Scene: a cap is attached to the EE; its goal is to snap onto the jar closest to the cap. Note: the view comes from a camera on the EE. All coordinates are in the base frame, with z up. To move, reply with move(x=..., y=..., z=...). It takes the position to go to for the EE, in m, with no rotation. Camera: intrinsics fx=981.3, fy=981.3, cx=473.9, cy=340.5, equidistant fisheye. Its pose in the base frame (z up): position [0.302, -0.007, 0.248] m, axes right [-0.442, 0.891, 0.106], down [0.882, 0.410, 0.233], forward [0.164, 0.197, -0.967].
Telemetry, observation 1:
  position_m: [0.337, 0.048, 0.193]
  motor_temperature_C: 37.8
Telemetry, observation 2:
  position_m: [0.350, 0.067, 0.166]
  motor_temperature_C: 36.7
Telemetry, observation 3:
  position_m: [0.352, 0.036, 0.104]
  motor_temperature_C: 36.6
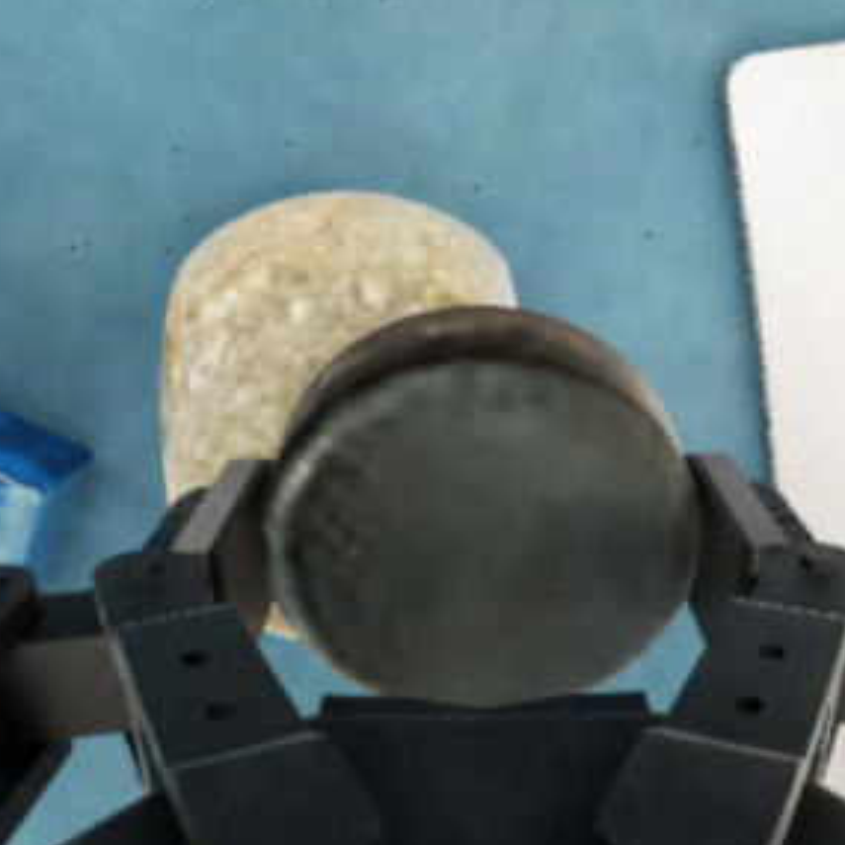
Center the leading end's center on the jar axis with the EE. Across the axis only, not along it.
move(x=0.368, y=0.019, z=0.104)
